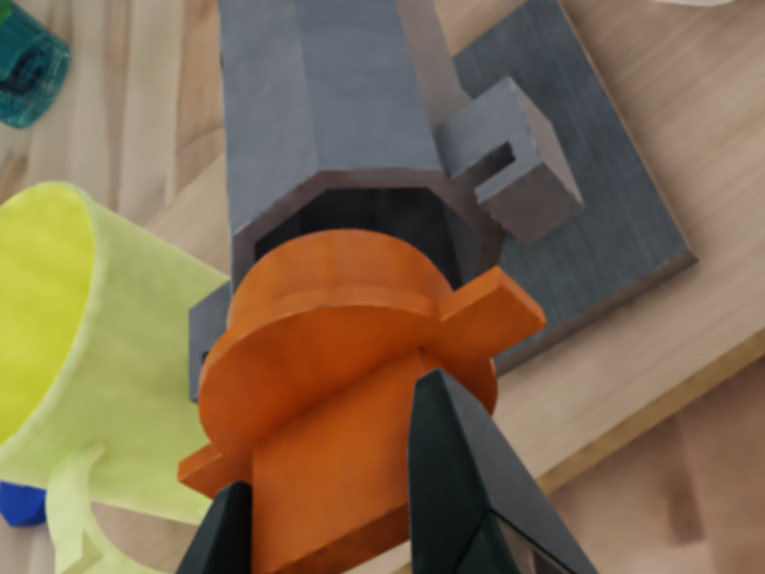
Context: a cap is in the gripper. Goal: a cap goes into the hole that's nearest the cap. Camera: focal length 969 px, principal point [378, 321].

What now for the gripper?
Tilt the cap's rear end 3° right and 2° farther from the camera, pivoting on its leading end. Shift the cap 5.3 mm right and 2.9 mm farther from the camera. Then guide it straight in.

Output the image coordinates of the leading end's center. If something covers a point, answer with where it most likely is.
[342, 308]

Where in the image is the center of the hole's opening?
[367, 274]

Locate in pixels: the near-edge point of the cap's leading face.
[327, 226]

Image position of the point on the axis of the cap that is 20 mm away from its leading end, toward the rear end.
[348, 399]

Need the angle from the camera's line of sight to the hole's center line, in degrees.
46

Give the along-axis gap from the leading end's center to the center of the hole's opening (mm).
9.7

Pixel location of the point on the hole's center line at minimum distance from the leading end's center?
[374, 314]

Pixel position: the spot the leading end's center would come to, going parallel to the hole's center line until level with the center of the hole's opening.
[336, 268]
